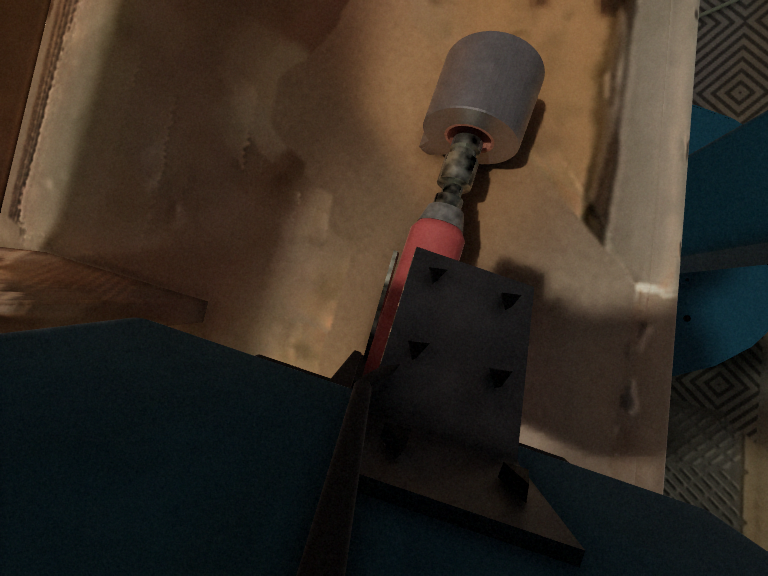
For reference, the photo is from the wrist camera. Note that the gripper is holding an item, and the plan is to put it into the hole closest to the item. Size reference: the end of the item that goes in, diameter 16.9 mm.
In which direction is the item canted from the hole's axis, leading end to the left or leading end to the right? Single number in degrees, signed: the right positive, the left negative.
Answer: -1.5
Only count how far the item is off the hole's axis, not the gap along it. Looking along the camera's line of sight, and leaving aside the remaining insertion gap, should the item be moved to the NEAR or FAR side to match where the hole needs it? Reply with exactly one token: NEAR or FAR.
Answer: FAR
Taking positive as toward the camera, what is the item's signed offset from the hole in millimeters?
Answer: +2.4 mm
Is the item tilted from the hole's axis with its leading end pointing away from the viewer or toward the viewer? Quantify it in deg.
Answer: 4.6 deg away
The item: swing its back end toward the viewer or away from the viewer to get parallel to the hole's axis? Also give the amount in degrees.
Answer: 4.6 deg away
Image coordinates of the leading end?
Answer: [468, 140]
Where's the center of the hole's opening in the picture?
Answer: [468, 139]
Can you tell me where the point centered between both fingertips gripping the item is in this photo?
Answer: [386, 386]
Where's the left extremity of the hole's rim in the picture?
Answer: [447, 133]
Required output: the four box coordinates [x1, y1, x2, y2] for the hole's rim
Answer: [447, 125, 491, 152]
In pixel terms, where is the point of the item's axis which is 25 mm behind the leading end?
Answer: [452, 187]
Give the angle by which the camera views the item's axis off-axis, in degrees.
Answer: 57.6
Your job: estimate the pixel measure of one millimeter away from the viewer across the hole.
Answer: 1.1
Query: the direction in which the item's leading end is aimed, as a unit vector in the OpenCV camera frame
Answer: [0.32, -0.95, 0.05]
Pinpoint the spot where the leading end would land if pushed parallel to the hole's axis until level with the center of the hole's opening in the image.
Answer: [469, 137]
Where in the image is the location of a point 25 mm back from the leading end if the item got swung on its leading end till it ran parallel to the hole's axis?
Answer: [451, 188]
